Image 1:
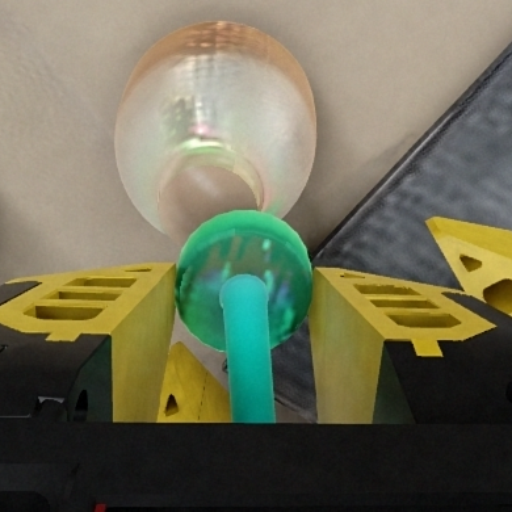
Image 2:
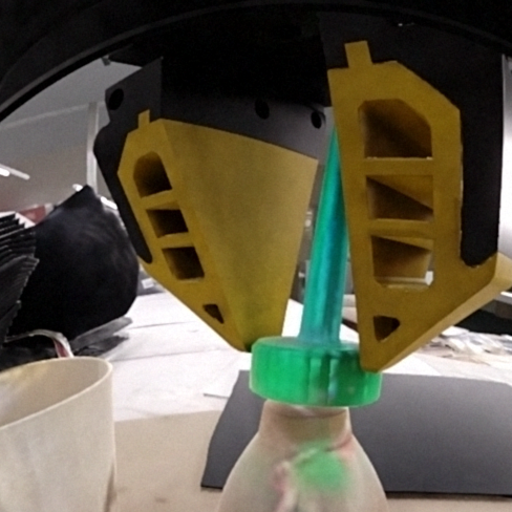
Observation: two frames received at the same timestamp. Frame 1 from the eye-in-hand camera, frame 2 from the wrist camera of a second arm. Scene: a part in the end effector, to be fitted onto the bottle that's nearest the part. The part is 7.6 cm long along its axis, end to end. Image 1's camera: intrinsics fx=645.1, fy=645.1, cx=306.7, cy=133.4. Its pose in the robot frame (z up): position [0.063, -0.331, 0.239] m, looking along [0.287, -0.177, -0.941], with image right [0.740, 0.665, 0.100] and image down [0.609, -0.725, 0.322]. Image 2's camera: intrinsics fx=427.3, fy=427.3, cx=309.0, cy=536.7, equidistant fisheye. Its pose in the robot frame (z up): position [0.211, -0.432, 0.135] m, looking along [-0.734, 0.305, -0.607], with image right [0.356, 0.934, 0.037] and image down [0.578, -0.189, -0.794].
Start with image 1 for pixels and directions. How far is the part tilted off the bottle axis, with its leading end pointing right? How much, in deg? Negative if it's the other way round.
1
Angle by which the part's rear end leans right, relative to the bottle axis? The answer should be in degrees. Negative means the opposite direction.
-1
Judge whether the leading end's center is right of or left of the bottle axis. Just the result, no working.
Right
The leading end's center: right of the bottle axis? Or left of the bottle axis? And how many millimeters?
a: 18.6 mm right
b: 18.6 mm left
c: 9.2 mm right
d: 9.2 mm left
c
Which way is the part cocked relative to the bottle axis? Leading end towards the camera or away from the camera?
Away
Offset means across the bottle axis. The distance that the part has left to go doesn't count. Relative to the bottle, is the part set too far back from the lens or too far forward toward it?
Too far back from the lens, 11.6 mm.
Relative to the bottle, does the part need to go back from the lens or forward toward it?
Forward toward the lens, 11.6 mm.
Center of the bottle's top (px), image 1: x=208, y=211
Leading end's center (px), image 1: x=244, y=271
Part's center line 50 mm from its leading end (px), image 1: x=243, y=402
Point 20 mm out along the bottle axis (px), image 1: x=204, y=251
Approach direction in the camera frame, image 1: [-0.10, -0.32, 0.94]
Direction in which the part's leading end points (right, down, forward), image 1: [-0.09, -0.23, 0.97]
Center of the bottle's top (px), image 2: x=306, y=404
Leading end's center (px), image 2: x=314, y=391
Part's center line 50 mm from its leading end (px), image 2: x=330, y=192
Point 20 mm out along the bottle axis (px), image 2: x=308, y=336
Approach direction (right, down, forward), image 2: [-0.04, 0.79, 0.61]
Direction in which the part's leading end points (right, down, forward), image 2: [-0.07, 0.84, 0.53]
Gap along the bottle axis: 8.6 mm
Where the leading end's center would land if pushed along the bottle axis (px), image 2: x=312, y=423
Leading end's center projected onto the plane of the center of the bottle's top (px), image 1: x=244, y=253
